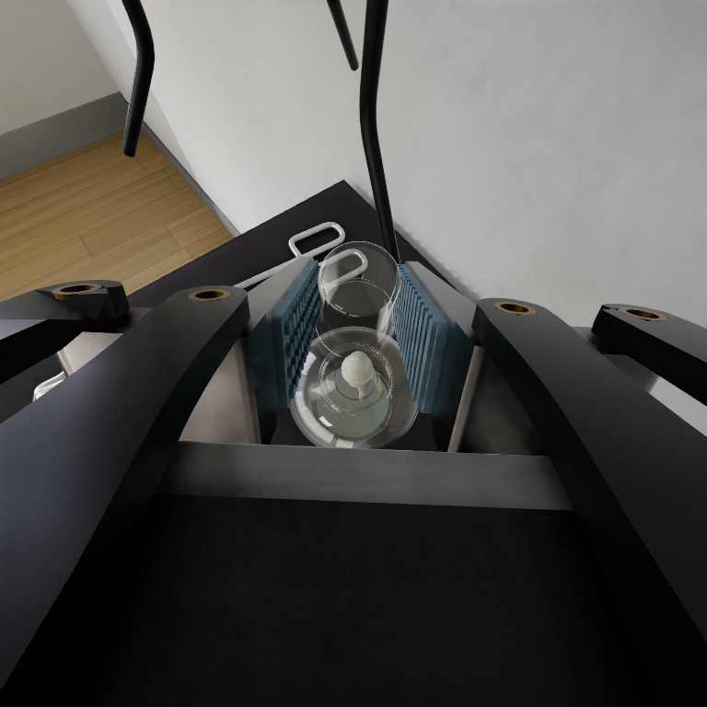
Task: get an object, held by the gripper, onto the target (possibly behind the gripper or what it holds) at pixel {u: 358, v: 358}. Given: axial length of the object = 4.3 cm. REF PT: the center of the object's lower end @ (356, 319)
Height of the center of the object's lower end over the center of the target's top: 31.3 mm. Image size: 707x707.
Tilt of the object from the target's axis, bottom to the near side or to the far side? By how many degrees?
far side, 9.4 degrees
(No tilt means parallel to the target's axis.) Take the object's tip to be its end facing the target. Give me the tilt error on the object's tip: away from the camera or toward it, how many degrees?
Away from the camera, 9.4°
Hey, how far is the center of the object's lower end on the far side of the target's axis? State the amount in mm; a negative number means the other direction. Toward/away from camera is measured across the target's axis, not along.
+6
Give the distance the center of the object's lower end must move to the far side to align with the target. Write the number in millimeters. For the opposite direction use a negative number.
-6
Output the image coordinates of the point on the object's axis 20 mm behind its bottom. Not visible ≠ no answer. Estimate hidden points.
(357, 302)
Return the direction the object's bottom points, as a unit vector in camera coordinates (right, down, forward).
[-0.01, 0.19, 0.98]
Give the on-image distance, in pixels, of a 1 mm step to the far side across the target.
1.8
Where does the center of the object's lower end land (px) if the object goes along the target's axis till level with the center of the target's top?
(353, 347)
